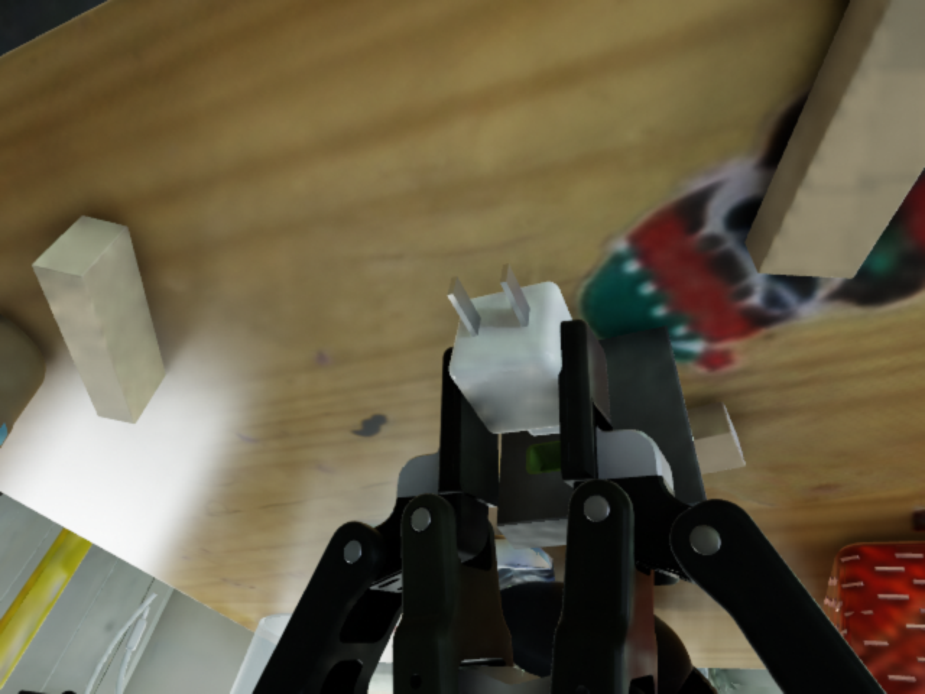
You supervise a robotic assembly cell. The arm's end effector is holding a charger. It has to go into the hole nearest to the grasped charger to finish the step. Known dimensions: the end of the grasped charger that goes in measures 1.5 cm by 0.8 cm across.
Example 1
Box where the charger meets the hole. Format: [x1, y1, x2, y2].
[420, 270, 670, 520]
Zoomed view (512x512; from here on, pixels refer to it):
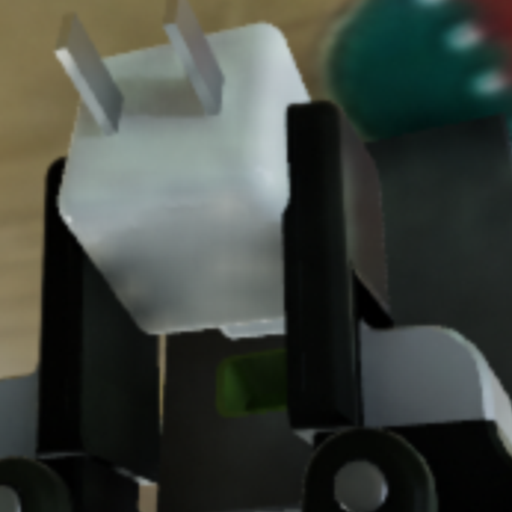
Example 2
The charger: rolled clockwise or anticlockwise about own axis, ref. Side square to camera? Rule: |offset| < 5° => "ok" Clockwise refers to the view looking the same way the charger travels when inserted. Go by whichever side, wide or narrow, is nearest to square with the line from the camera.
clockwise
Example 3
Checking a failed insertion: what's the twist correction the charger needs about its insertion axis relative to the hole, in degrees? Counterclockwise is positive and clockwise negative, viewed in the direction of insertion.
4°
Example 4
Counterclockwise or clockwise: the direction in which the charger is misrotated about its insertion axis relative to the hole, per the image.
clockwise
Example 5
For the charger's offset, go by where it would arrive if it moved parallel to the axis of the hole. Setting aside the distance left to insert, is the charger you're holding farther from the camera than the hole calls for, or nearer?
Farther
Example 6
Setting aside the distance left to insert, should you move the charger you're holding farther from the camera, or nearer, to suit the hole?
Nearer
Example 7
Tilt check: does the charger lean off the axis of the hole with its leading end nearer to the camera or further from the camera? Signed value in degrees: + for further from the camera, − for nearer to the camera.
0
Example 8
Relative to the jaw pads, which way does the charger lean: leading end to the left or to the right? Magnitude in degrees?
left, 1°
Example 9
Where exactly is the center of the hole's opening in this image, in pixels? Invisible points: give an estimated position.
(277, 379)
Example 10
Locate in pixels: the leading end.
(277, 315)
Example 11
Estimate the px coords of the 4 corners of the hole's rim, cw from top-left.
(224, 361), (330, 344), (334, 399), (223, 414)
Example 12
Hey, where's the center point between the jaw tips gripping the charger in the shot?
(210, 158)
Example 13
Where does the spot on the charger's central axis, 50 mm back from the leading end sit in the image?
(141, 64)
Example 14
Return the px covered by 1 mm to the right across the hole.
7.0
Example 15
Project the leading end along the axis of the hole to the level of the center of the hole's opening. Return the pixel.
(295, 352)
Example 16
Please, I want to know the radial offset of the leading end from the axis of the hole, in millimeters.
5.0 mm
